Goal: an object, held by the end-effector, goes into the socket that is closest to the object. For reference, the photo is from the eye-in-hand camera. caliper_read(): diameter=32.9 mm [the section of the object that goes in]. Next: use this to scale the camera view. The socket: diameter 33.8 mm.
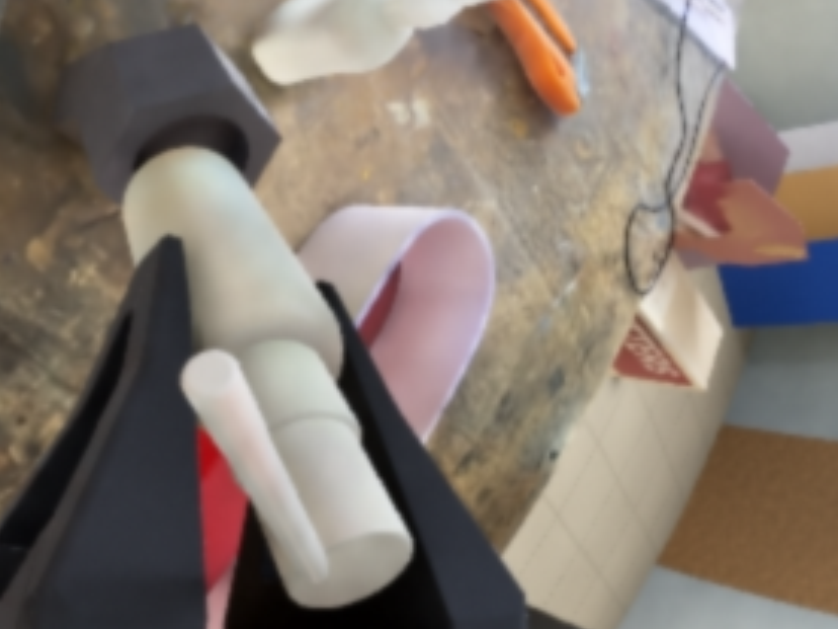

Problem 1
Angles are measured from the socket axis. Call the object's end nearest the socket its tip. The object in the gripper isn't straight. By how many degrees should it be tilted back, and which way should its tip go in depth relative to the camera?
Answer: 19°, tip toward the camera

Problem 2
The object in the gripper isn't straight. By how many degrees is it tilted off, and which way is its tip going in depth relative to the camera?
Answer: 19°, tip away from the camera

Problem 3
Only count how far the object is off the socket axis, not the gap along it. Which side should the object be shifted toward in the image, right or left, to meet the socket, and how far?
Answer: Right, 6.2 mm

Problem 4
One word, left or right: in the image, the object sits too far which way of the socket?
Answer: left

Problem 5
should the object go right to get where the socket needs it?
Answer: yes
